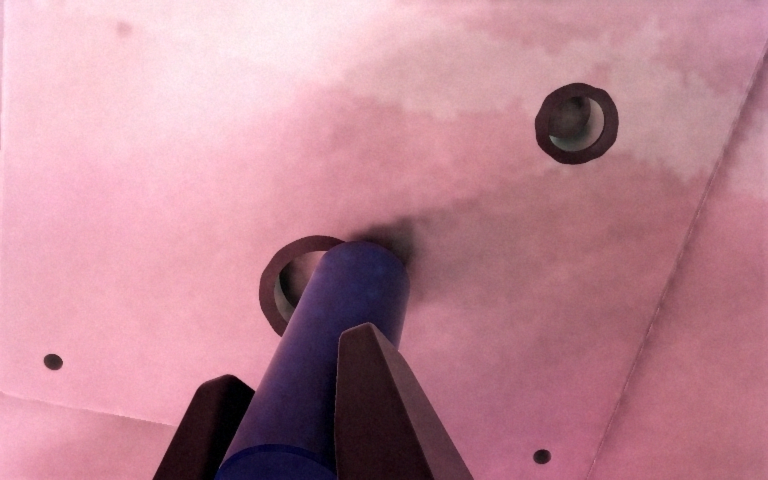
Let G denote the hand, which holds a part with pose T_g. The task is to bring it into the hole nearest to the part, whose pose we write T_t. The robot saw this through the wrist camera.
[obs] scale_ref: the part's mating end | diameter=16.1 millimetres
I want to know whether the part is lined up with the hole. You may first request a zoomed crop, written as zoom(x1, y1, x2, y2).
zoom(120, 20, 580, 480)
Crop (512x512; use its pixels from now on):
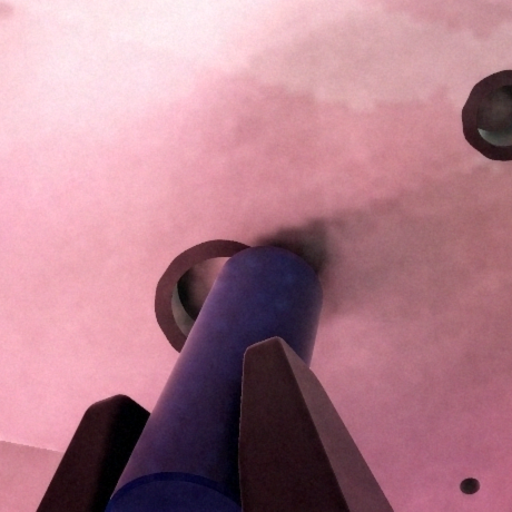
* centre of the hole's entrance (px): (226, 308)
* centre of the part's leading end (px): (269, 294)
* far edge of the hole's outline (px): (220, 357)
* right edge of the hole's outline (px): (282, 316)
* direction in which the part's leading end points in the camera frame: [0.14, -0.41, 0.90]
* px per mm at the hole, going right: 6.6
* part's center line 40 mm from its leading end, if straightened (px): (254, 467)
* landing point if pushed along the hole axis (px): (270, 284)
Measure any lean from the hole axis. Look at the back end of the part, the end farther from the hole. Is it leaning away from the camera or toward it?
Away
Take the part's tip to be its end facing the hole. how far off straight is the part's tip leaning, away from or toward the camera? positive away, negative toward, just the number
-3°
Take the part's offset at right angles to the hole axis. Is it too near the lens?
Yes
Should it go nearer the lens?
No
